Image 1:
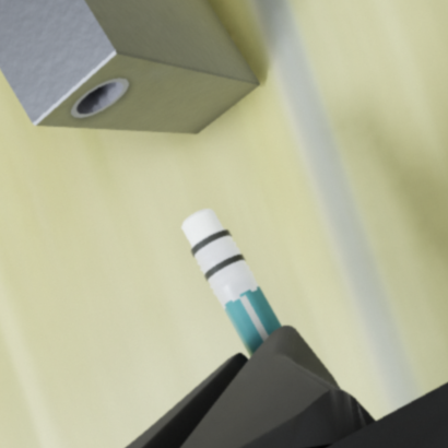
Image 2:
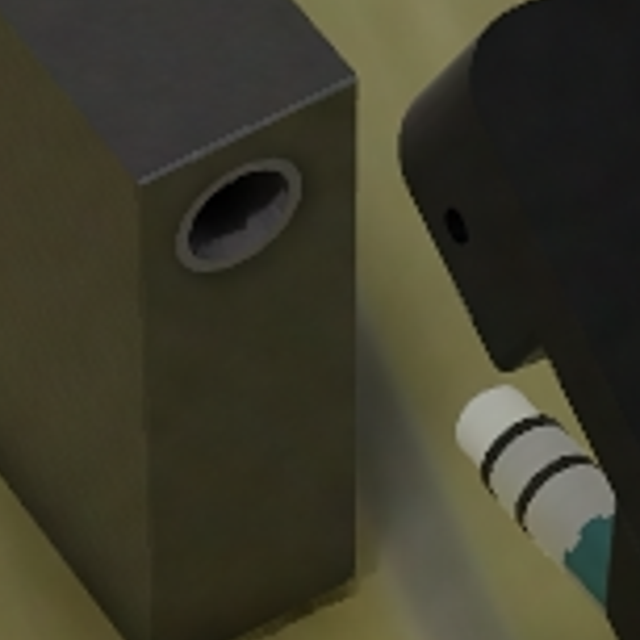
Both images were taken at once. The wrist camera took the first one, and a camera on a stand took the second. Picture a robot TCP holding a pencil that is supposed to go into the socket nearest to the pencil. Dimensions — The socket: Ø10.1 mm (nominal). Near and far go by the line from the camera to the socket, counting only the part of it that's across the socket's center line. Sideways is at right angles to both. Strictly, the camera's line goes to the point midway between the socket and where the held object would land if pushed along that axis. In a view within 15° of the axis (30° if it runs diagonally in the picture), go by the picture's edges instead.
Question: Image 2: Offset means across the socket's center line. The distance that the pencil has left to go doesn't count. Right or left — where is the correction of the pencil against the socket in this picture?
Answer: Left

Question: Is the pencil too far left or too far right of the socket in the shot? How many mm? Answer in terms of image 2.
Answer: Right, 5 mm

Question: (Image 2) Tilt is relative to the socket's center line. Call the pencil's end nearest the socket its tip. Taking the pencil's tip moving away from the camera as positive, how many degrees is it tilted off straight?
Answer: 5°
